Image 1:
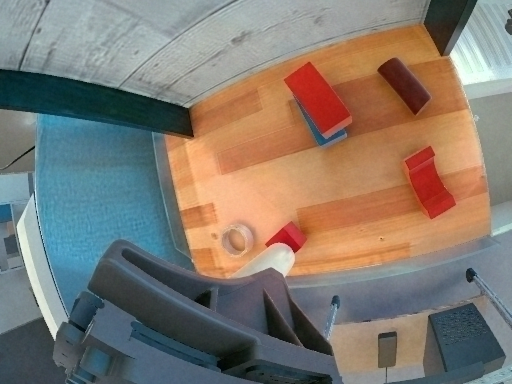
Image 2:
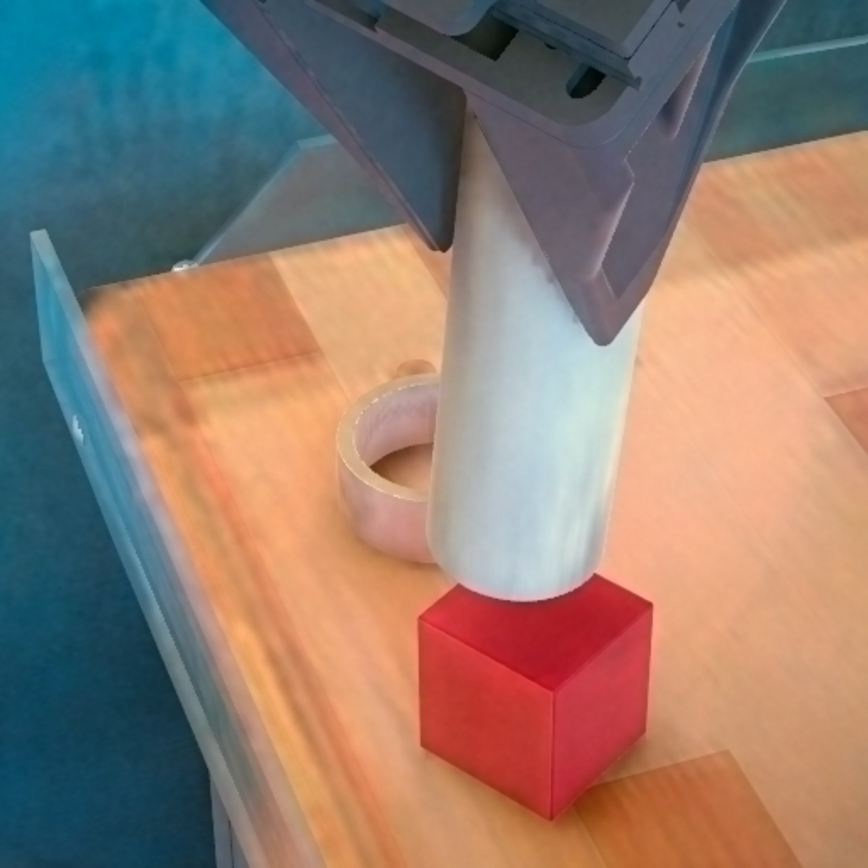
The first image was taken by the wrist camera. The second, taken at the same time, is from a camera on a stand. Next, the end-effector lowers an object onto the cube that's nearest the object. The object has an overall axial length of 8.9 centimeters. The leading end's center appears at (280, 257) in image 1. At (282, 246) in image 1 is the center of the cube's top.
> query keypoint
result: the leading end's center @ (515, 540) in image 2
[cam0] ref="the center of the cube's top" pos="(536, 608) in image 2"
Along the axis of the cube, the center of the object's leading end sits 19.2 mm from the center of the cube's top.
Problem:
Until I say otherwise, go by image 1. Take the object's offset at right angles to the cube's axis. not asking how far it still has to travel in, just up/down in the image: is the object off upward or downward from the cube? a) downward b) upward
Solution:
a
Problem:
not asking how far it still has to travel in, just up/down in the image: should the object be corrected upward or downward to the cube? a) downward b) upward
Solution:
b
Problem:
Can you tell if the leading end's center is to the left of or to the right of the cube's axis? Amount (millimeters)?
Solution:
Right, 4.4 mm
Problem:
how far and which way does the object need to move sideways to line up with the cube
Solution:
4.4 mm left
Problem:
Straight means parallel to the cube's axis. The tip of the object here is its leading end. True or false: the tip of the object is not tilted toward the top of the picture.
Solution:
True
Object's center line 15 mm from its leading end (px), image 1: (275, 262)
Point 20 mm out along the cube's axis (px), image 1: (275, 252)
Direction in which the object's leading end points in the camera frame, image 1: [0.37, -0.03, 0.93]
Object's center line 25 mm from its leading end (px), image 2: (529, 423)
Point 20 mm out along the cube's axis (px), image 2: (538, 517)
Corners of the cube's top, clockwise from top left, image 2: (414, 616), (519, 529), (656, 601), (553, 693)
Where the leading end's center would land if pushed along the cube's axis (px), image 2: (512, 628)
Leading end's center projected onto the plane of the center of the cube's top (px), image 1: (286, 250)
